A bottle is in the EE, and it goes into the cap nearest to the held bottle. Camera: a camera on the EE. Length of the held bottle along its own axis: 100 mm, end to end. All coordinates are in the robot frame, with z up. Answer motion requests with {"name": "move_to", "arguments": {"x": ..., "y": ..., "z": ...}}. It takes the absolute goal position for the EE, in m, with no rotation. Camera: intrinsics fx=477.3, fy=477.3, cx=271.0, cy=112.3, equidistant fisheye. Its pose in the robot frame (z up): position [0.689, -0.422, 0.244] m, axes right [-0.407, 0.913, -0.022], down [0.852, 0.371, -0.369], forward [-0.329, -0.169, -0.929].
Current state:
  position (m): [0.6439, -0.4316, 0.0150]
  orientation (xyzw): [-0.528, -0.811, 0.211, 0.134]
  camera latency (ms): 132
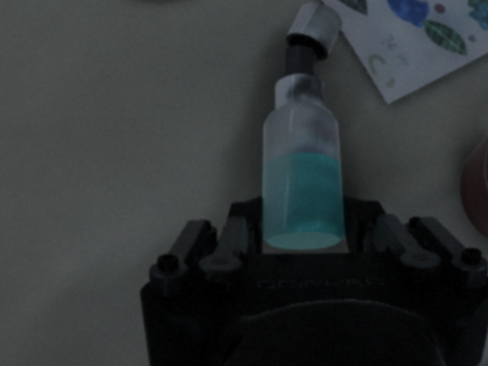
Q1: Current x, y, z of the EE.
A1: [0.6439, -0.4316, 0.0150]
